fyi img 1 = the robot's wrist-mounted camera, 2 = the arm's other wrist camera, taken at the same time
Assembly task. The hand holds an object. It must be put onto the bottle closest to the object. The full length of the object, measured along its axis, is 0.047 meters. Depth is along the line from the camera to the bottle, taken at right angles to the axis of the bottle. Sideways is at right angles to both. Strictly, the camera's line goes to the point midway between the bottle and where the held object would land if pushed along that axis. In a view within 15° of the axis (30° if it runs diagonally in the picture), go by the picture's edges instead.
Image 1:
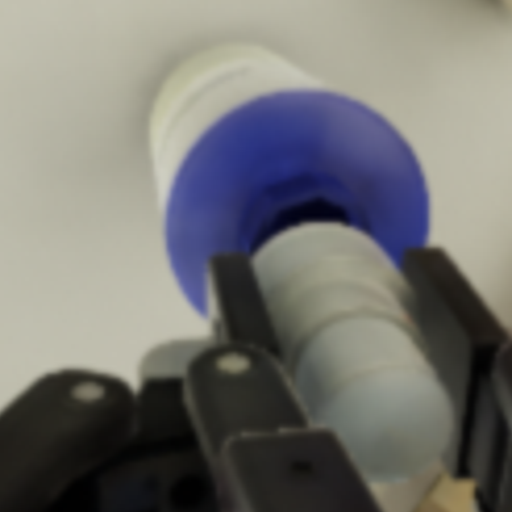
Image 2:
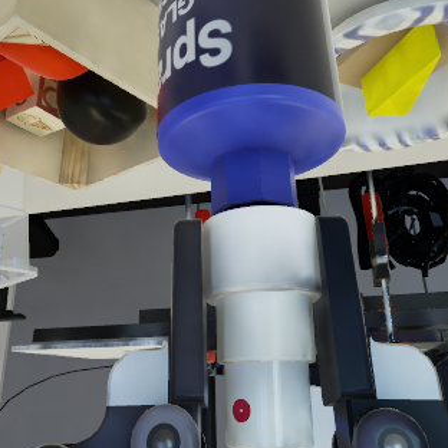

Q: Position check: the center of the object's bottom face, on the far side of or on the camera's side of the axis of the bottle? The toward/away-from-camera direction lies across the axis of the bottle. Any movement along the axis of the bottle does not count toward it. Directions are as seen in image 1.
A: Far side
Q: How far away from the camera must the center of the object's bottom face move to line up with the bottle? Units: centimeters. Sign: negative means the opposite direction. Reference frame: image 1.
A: -0.59
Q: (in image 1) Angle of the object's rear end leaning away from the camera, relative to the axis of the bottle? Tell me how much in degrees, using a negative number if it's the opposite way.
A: 1
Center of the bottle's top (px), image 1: (313, 252)
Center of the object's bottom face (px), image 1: (316, 300)
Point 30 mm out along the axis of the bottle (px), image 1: (348, 308)
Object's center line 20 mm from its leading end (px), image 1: (339, 344)
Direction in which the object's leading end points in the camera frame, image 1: [0.01, -0.36, 0.93]
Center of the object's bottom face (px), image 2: (259, 225)
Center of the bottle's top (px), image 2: (255, 214)
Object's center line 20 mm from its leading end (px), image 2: (264, 310)
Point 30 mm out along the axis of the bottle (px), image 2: (263, 335)
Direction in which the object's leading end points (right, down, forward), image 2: [-0.01, -0.92, 0.40]
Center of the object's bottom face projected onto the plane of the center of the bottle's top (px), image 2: (257, 204)
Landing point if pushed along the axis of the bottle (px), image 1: (310, 291)
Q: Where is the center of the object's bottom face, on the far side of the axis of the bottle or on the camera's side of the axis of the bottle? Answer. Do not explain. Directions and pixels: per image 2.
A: Camera's side
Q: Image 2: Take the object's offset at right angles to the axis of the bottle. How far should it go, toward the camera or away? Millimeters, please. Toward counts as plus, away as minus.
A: -6.9 mm
